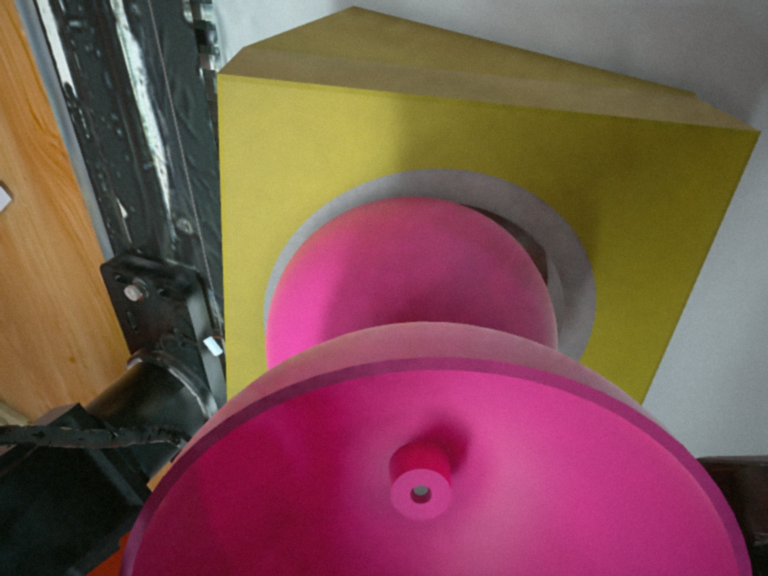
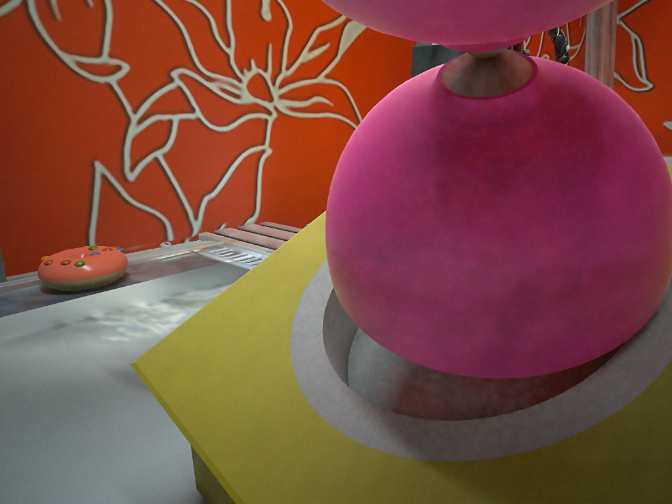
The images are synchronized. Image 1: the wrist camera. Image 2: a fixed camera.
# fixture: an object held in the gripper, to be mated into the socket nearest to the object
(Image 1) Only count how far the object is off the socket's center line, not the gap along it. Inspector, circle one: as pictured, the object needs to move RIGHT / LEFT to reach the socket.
Right
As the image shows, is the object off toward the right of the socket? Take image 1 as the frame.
No
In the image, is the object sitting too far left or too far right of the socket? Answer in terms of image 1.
Left
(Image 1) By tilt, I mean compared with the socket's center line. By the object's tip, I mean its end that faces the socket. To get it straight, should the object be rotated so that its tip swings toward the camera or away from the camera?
Toward the camera
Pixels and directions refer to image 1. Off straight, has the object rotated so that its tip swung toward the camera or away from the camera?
Away from the camera
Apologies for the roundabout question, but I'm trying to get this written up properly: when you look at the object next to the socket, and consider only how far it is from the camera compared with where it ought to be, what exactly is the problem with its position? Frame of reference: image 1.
It's too close to the camera
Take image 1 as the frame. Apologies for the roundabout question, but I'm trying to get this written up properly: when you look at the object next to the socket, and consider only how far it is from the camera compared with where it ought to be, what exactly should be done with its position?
Move it farther from the camera
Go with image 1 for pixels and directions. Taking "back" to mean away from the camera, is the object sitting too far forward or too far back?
too far forward
